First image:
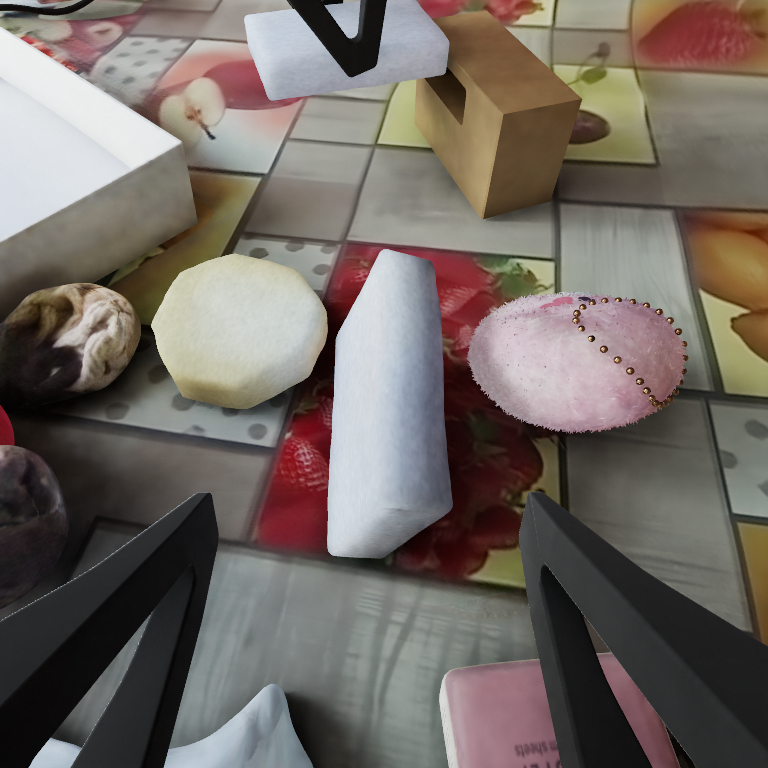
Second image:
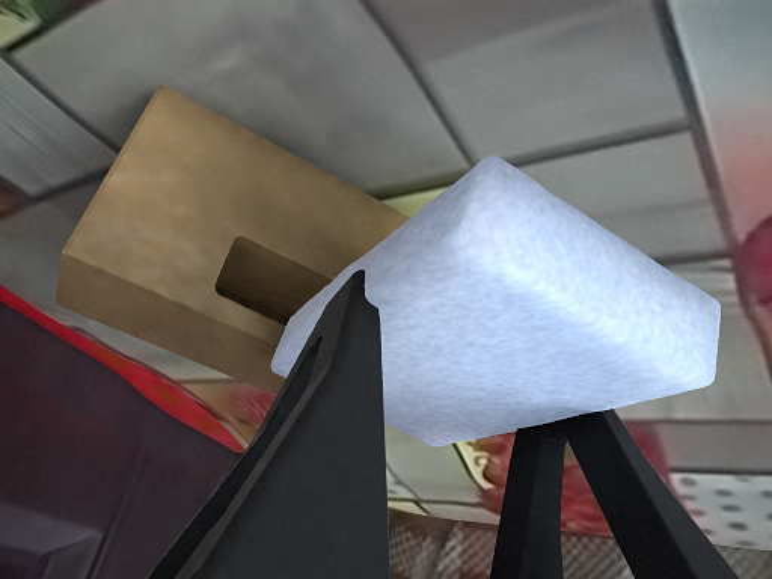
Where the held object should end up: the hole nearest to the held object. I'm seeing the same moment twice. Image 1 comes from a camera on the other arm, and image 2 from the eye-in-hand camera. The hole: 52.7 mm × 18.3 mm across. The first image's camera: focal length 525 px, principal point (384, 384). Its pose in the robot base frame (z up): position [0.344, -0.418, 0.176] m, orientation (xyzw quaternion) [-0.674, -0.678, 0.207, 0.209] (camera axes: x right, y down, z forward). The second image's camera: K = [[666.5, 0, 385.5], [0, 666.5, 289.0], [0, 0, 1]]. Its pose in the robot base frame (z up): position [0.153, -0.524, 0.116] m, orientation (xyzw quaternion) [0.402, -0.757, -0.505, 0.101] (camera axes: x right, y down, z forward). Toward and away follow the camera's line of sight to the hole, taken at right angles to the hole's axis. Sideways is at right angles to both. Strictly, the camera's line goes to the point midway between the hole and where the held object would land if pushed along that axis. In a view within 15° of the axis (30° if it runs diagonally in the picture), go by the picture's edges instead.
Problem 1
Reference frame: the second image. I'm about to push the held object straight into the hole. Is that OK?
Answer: No. Twist the held object 2° counterclockwise, as seen from its rear end. Shift the held object 14.0 mm left and 20.3 mm up in the image. Then slide it straight in.
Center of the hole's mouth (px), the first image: (443, 83)
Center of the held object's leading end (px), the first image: (430, 33)
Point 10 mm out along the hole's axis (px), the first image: (425, 86)
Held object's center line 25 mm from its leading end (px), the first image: (383, 39)
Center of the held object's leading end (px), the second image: (363, 384)
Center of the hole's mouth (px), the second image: (315, 305)
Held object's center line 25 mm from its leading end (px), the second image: (408, 364)
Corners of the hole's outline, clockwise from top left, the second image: (237, 233), (407, 315), (391, 373), (210, 292)
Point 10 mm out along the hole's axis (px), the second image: (329, 292)
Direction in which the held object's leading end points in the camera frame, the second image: [-0.45, 0.31, 0.84]
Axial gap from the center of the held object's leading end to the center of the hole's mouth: 0.9 mm
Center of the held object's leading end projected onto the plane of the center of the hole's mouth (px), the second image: (362, 385)
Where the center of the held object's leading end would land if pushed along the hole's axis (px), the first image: (431, 33)
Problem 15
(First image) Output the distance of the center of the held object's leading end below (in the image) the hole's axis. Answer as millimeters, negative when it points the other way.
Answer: -22.3
